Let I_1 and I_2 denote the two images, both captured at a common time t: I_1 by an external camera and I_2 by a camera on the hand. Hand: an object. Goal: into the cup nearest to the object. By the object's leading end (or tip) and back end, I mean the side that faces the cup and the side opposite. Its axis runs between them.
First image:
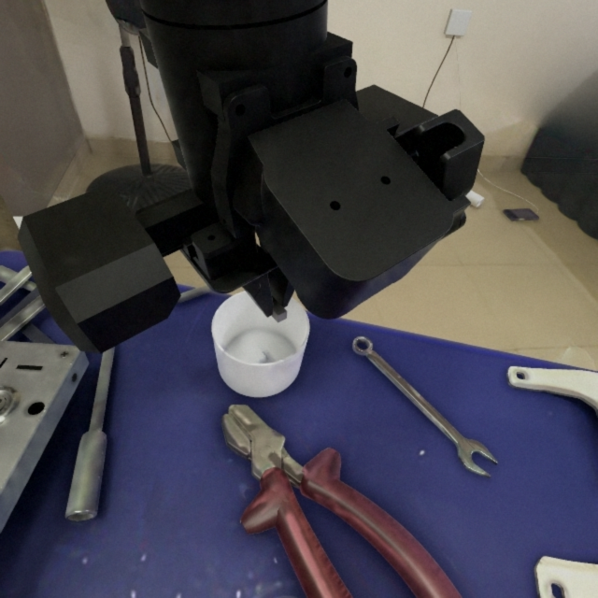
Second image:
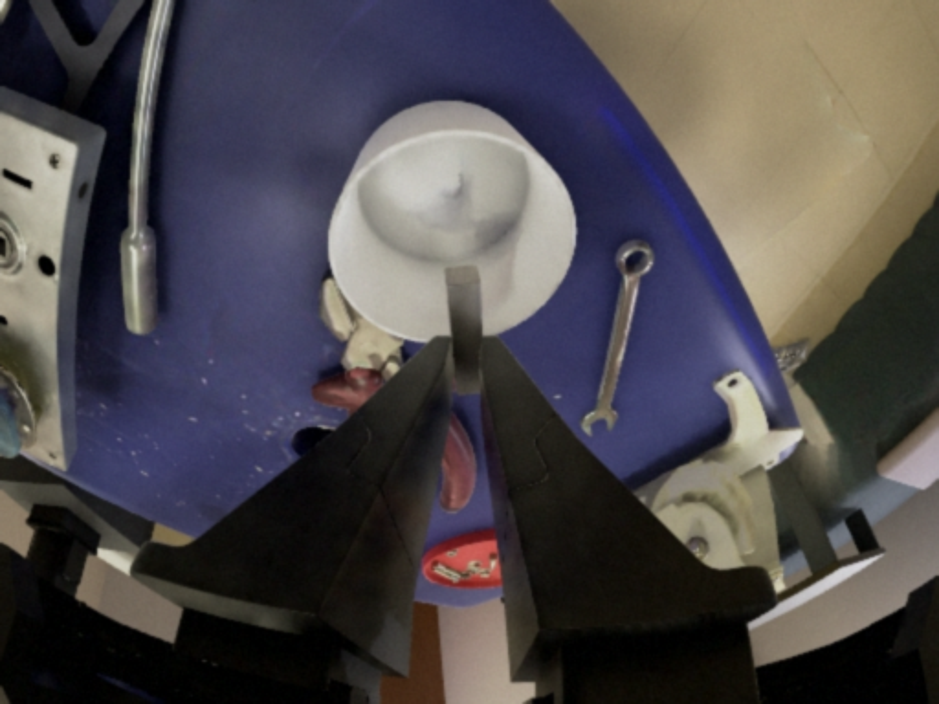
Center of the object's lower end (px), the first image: (267, 304)
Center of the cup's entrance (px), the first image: (261, 323)
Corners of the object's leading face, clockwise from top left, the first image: (248, 291), (257, 287), (287, 318), (277, 323)
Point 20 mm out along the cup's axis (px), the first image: (262, 303)
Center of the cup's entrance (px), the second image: (454, 252)
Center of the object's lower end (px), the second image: (464, 325)
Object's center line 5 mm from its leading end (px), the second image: (466, 339)
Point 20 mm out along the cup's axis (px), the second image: (460, 296)
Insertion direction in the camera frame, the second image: [-0.10, -0.69, 0.72]
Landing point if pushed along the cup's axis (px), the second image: (456, 268)
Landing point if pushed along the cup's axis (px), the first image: (266, 328)

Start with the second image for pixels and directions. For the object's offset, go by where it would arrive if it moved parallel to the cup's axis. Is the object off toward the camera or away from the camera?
away from the camera

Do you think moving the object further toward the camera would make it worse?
No

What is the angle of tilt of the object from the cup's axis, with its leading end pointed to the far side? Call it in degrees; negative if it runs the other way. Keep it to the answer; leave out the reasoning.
+1
